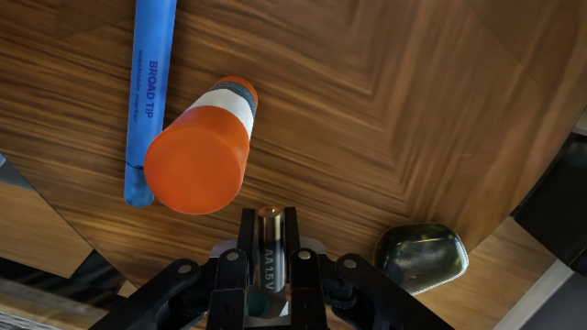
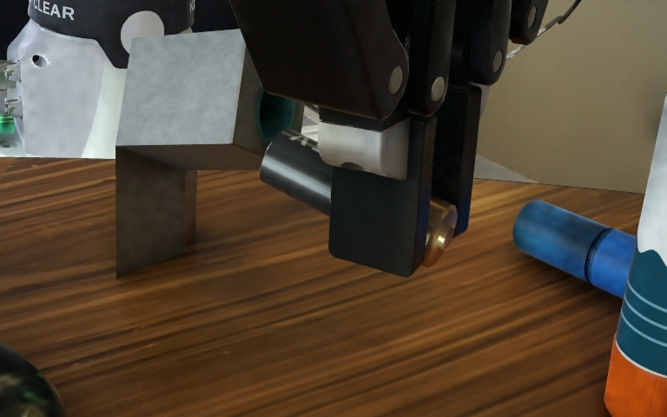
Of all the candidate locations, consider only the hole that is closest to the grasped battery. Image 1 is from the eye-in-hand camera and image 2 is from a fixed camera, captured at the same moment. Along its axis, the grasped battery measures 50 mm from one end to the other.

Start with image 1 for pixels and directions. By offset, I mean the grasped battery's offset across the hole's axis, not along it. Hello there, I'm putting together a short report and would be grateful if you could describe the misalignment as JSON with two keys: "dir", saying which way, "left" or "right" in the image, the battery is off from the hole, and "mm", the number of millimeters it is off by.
{"dir": "right", "mm": 11.5}
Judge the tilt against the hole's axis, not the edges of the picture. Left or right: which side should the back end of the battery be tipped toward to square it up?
Left
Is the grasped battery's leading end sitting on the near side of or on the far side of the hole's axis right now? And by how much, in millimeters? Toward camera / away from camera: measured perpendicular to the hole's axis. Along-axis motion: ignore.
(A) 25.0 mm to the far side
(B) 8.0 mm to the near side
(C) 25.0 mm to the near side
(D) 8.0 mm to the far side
D
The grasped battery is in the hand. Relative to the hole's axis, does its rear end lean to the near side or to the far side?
Far side
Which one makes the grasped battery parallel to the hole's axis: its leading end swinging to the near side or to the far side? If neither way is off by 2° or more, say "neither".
Far side
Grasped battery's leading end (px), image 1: (271,287)
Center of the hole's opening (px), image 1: (252,307)
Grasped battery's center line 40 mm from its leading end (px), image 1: (270,224)
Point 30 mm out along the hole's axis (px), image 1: (249,278)
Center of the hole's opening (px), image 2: (276,109)
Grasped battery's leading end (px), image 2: (274,154)
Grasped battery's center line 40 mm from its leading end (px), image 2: (413,221)
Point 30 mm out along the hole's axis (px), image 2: (377,105)
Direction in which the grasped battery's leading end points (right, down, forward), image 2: [-0.83, -0.41, 0.39]
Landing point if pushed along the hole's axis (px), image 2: (258,154)
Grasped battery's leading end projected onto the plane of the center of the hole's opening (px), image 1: (271,292)
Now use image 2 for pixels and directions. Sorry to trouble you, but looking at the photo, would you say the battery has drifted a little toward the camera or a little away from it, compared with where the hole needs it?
toward
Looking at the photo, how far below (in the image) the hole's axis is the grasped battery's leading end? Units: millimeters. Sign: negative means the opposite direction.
+11.3
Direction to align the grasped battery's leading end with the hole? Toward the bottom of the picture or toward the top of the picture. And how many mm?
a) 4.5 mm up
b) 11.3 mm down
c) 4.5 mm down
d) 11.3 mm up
d
